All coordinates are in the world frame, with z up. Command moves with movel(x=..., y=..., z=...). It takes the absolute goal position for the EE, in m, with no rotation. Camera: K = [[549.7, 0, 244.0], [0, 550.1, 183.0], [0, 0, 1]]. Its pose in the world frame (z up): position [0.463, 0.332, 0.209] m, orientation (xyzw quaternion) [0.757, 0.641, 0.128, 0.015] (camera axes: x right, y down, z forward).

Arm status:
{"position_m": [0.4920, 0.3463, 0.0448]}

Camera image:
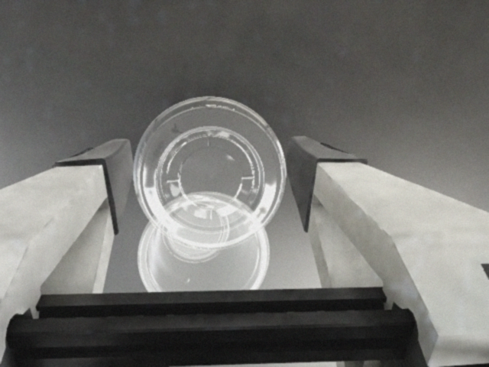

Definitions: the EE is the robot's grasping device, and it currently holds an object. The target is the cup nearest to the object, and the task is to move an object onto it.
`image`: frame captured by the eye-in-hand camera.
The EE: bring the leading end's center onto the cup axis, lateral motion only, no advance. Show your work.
Now at [0.4920, 0.3463, 0.0448]
Move by [0.0282, -0.0055, 0.0000]
x: 0.4920 + 0.0282 = 0.5202
y: 0.3463 - 0.0055 = 0.3408
z: 0.0448 + 0.0000 = 0.0448
Answer: movel(x=0.5202, y=0.3408, z=0.0448)
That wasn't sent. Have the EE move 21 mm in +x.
movel(x=0.5130, y=0.3463, z=0.0448)
